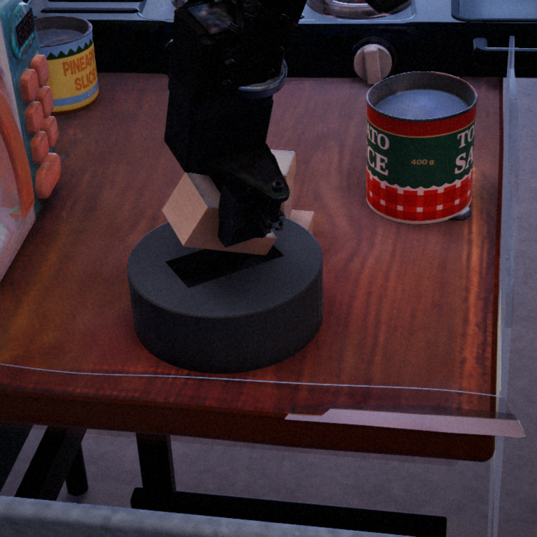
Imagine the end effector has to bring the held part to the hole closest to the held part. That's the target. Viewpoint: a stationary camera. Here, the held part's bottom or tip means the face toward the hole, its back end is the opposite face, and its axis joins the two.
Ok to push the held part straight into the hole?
Not yet. Swing the held part's back end 32.2° to the left, pivoting on its bottom. Roll it 2.1° clockwise, as seen from its back end. Shift the held part 4.8 mm to the right and 2.2 mm away from the viewer. Then push it straight in.
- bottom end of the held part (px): [214, 233]
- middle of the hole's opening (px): [224, 258]
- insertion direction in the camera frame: [0.04, 0.83, 0.56]
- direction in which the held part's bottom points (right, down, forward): [-0.50, 0.72, 0.48]
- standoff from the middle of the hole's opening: 18.8 mm
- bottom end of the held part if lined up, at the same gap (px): [222, 230]
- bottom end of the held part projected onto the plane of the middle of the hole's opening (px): [216, 261]
